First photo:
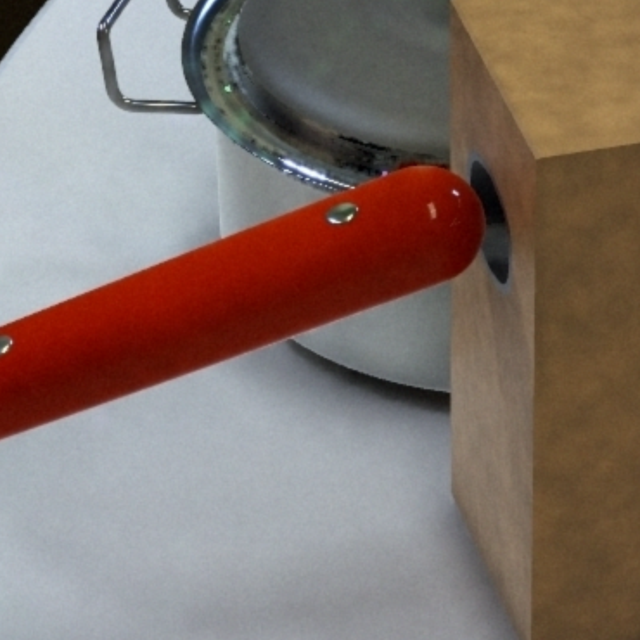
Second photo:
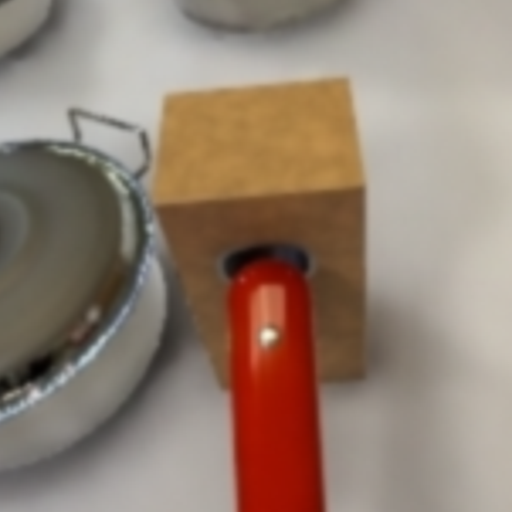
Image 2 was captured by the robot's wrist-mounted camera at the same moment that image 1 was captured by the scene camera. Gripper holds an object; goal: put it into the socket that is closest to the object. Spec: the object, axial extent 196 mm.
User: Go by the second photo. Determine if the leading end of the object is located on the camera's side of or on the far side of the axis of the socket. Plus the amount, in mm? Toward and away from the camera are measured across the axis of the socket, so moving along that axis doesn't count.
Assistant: Camera's side, 3.7 mm

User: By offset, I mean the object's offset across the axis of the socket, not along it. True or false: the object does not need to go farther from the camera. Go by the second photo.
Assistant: False
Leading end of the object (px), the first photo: x=481, y=203
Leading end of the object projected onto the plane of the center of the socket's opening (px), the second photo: x=267, y=256
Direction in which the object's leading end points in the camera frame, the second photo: [-0.07, -0.88, 0.46]
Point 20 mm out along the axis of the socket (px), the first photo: x=346, y=243
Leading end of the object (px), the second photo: x=267, y=261
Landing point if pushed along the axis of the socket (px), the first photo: x=490, y=201
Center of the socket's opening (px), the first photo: x=489, y=221
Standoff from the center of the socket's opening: 1.4 mm
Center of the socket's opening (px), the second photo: x=266, y=265

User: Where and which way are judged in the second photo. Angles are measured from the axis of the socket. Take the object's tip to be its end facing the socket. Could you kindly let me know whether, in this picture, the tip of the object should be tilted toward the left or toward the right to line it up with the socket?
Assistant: The tip should be tilted toward the right.

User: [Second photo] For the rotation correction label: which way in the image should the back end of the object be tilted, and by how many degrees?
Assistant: Left, 2°
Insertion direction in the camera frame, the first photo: [0.97, -0.15, 0.17]

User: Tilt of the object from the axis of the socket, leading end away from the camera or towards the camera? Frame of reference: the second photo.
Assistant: Towards

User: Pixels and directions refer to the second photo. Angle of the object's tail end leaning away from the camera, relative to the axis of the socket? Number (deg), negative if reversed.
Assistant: +14
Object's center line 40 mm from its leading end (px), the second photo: x=279, y=458
